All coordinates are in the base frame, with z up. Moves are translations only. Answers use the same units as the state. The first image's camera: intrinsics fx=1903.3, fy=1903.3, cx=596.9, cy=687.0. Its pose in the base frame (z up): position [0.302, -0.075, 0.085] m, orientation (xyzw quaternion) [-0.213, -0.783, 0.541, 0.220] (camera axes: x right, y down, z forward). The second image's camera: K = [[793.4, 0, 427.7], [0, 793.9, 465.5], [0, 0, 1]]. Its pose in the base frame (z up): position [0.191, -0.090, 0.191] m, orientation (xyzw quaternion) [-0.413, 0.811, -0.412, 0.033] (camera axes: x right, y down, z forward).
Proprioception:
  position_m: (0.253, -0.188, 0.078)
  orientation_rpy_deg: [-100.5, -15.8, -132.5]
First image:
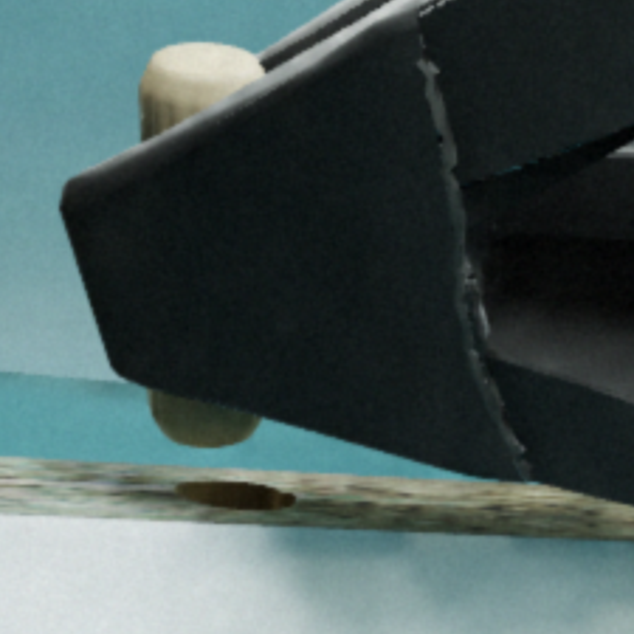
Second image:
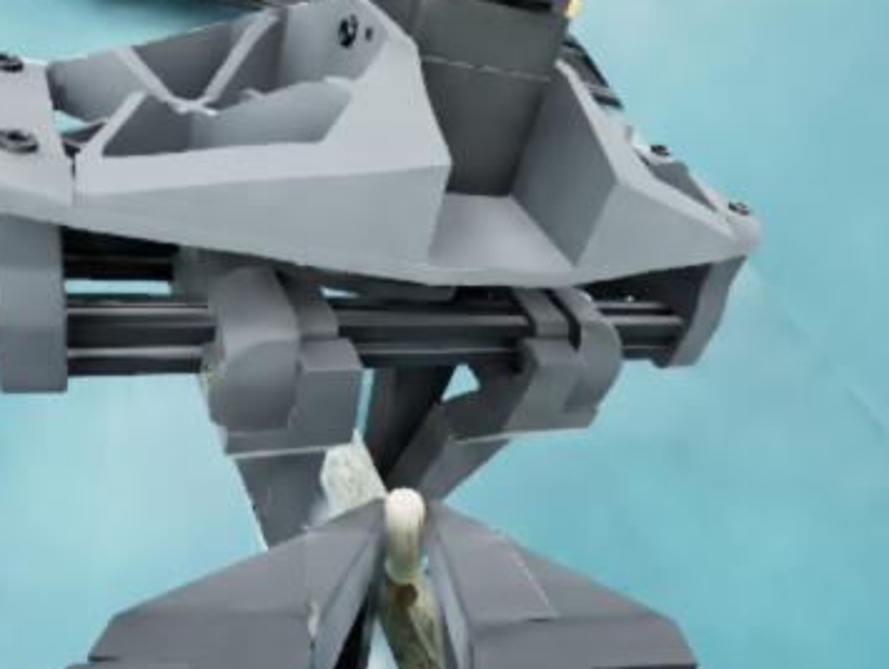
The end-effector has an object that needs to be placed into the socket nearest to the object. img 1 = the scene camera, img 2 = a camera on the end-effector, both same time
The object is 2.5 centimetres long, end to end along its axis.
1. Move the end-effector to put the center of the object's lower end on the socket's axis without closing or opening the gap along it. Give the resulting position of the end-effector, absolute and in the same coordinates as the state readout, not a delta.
(0.251, -0.187, 0.078)

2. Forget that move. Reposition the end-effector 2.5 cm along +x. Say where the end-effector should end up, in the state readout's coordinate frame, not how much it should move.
(0.278, -0.188, 0.078)

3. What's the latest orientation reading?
[-100.5, -15.8, -132.5]
